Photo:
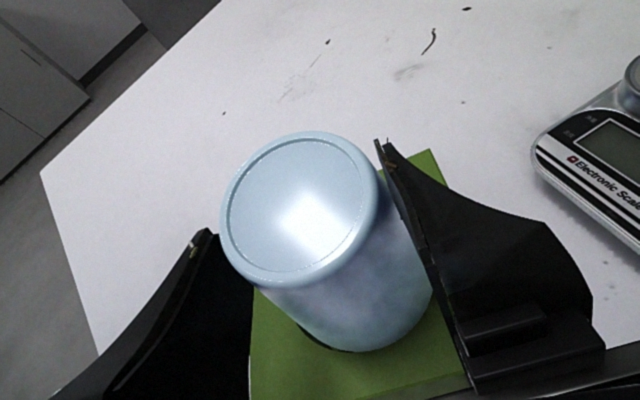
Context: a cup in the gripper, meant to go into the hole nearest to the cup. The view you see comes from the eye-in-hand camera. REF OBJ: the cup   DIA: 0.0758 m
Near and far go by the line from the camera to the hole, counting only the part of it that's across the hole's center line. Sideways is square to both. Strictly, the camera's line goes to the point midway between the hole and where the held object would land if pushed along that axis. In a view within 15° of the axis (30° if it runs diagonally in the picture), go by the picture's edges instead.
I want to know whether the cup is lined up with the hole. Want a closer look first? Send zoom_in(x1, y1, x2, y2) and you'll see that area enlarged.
zoom_in(190, 20, 570, 400)
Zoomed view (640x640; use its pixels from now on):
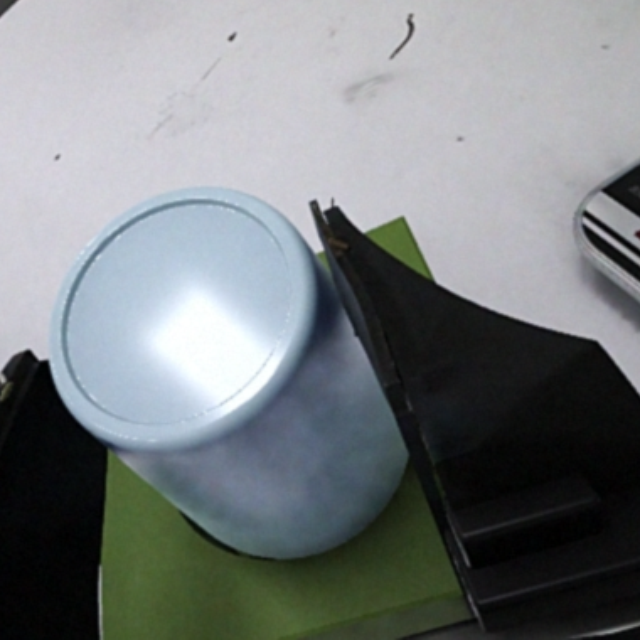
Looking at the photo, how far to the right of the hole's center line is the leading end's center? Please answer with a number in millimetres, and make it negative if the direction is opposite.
1.2
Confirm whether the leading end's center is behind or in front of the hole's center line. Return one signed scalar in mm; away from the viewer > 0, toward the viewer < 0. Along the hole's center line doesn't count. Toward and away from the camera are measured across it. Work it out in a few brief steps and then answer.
Leading end at (280, 421), hole at (275, 422)
Gap along the axis ≈ 7.3 mm
Pushed straight in, it lands at (289, 431)
Its miss has a component of 16.0 px toward the viewer
Scale that way ≈ 2.82 px/mm
Offset = 16.0 / 2.82 = 5.7 mm
Answer: -5.7
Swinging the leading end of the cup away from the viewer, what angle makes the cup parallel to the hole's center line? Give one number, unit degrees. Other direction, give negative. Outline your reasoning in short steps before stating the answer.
If it were straight, the cup would be seen about 33° from end-on
It's seen about 22° from end-on
Its top leans 33 - 22 = 11° toward the viewer, so its leading end points away from the viewer
Answer: -11
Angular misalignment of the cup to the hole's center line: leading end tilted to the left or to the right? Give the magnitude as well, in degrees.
0 deg
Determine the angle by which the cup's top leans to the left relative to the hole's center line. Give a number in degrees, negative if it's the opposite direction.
0
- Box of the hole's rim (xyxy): [163, 310, 407, 559]
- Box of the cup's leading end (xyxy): [165, 306, 411, 558]
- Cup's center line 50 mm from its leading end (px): (224, 361)
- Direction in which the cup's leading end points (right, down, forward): [0.34, 0.43, 0.84]
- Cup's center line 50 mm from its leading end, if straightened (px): (201, 338)
